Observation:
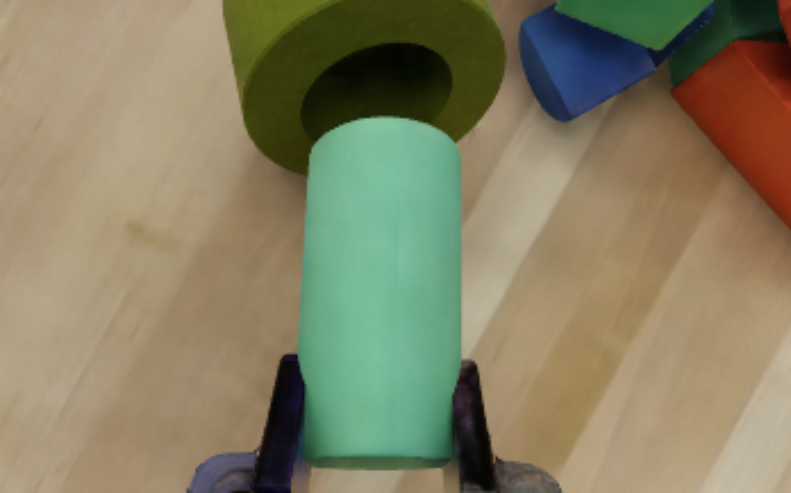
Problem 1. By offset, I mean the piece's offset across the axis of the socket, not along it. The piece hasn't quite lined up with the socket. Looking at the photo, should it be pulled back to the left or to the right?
It should be pulled back to the right.
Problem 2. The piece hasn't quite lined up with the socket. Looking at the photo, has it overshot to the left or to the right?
It has overshot to the left.
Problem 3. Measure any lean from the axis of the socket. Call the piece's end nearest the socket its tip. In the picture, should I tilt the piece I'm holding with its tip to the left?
Yes
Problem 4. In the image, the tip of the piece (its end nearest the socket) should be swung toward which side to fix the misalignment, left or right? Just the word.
left
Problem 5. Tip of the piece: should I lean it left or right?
Left.
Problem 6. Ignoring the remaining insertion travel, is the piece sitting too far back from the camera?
No.
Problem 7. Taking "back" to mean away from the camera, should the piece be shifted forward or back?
back
